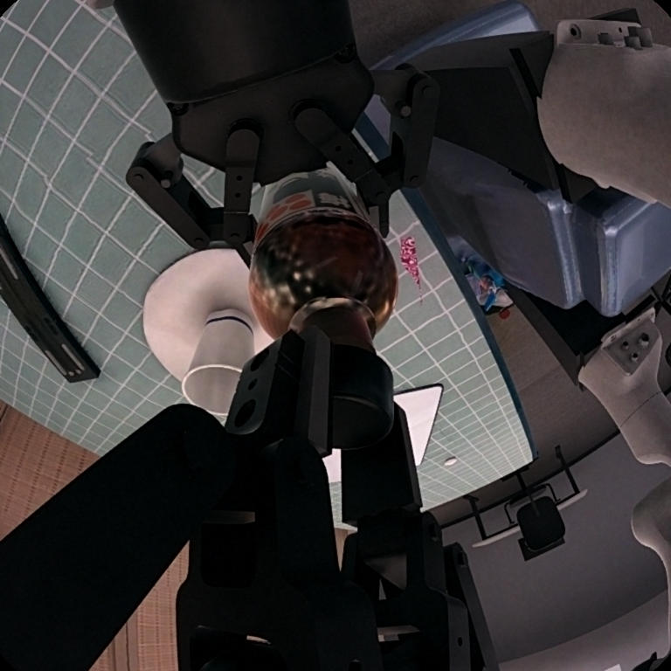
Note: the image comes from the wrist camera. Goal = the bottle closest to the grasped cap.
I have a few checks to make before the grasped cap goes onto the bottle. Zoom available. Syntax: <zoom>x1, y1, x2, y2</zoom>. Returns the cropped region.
<zoom>230, 300, 410, 480</zoom>
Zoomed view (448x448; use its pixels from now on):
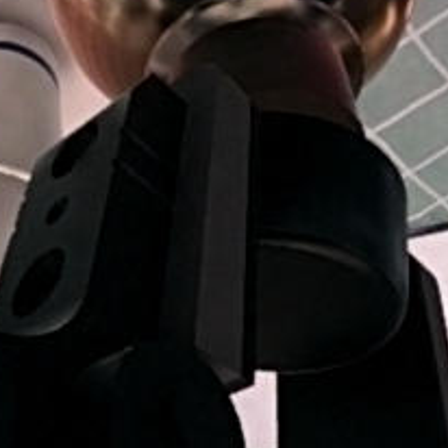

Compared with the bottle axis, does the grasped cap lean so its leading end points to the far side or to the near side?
Far side

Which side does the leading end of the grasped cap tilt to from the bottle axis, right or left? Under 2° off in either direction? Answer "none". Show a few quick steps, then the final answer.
Leading end at [281, 200]
10 mm back along its center line: [274, 267]
If it were straight, that would be at [294, 267]
The difference has a component of 20.3 px left
At about 8.78 px/mm, that's 20.3 / 8.78 = 2.3 mm
Its tail end leans asin(2.3 / 10) = 13° that way, so its leading end points right
So: Right

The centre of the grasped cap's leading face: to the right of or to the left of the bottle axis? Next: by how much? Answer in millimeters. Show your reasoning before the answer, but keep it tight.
Leading end at [281, 200], bottle at [271, 162]
Gap along the axis ≈ 6.3 mm
Pushed straight on, it lands at [273, 163]
Its miss has a component of 2.6 px right
Scale that way ≈ 7.87 px/mm
Offset = 2.6 / 7.87 = 0.3 mm
So: Right, 0.3 mm
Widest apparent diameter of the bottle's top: 196 px
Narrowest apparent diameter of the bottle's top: 130 px
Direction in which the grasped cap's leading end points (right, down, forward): [0.10, -0.67, 0.74]
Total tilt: 14°
